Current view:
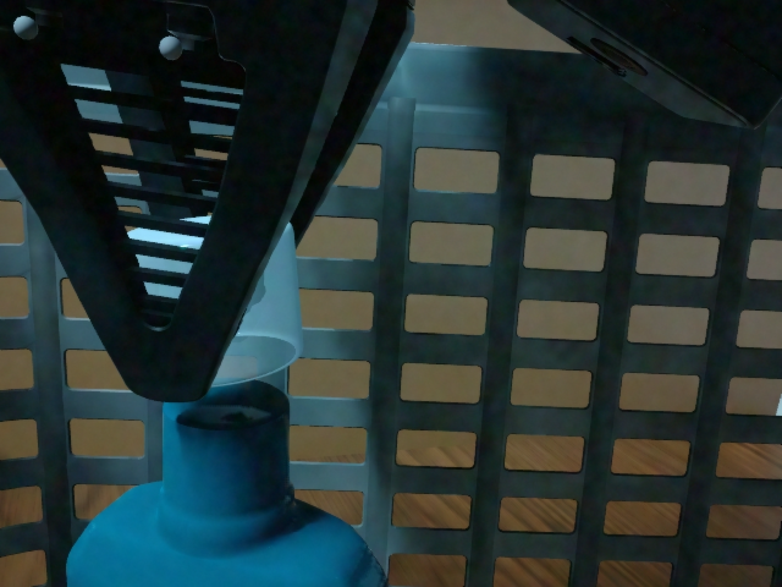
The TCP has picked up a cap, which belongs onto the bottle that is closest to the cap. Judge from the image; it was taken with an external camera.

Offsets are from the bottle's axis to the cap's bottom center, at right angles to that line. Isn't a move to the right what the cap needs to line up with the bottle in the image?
Yes
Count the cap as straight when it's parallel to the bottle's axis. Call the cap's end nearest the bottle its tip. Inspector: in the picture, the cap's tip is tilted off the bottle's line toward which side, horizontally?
Right
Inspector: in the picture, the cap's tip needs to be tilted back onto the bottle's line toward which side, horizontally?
Left
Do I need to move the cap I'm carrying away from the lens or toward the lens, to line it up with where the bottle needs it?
I need to move it away from the lens.
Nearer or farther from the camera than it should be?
nearer
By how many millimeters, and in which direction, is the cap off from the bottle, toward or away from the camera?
2 mm toward the camera
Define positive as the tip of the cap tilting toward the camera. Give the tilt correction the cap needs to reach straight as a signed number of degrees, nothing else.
-2
